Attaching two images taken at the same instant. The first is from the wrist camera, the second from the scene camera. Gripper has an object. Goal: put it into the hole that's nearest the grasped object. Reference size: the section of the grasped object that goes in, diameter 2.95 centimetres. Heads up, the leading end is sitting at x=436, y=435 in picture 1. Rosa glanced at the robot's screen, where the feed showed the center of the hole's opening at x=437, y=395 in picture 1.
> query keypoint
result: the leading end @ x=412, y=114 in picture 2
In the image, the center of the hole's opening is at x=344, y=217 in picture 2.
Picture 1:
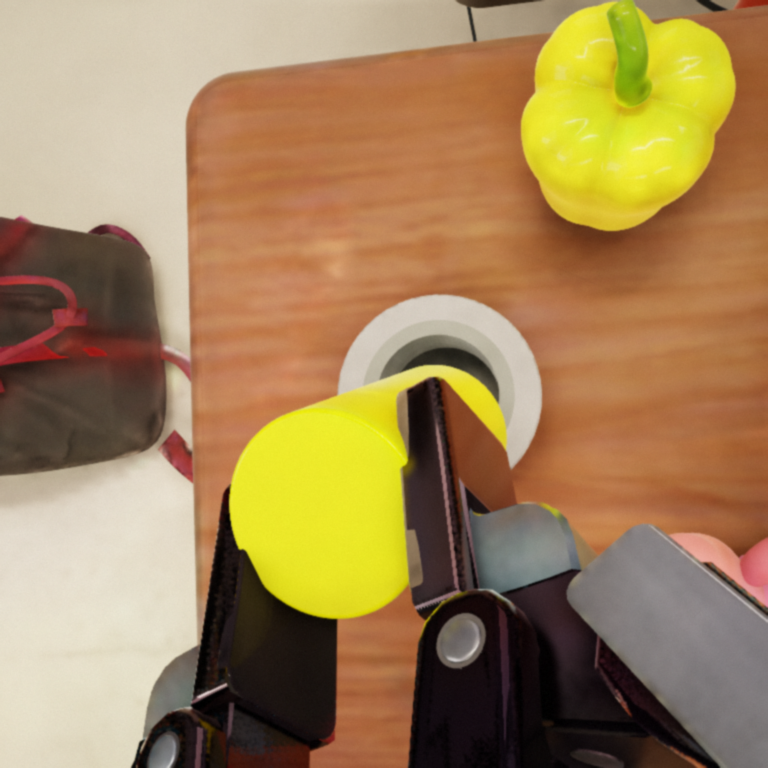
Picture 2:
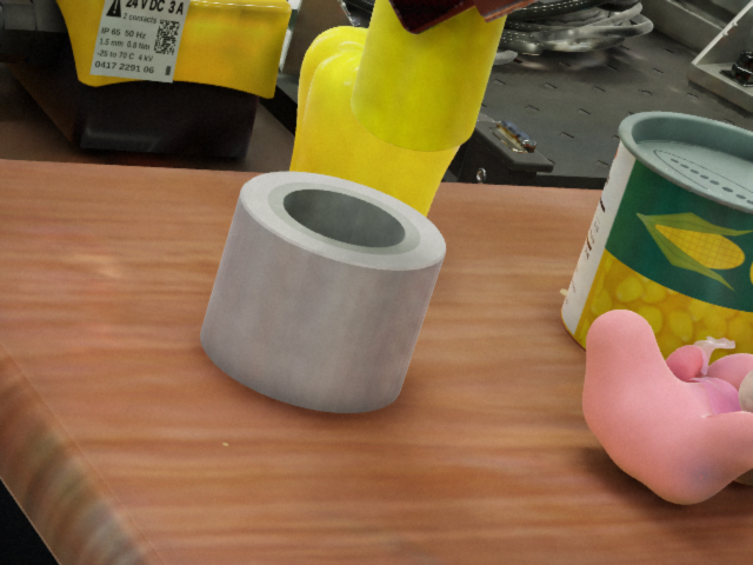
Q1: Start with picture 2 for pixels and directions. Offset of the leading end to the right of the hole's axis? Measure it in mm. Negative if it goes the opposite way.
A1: 8.1
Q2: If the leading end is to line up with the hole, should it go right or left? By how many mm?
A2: 8.1 mm left
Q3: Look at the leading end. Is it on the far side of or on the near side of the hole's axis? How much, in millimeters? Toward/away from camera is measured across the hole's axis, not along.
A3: 7.2 mm to the near side
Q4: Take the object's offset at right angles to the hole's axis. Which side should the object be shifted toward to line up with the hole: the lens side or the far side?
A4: the far side
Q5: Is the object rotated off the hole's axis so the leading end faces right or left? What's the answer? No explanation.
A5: Right
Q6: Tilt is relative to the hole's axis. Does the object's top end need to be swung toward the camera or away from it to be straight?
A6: The top end needs to be swung away from the camera.
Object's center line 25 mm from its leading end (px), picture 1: x=398, y=461
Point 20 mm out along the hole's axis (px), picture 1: x=429, y=389
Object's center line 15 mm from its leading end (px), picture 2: x=426, y=61
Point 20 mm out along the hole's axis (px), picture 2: x=367, y=142
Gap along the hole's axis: 32.5 mm
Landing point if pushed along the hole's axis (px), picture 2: x=373, y=238
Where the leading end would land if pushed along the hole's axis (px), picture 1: x=448, y=437
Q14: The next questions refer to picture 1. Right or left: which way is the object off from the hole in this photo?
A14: It's off to the right.
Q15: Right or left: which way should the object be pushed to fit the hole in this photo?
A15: It should be pushed to the left.
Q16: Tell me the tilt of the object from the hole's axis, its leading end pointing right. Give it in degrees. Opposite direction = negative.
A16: 10
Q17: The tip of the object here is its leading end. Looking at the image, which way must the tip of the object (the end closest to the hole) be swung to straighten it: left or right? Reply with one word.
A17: left
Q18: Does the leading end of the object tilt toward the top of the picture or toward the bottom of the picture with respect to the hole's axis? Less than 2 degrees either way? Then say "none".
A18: Up
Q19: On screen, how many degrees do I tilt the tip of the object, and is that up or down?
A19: 12°, down
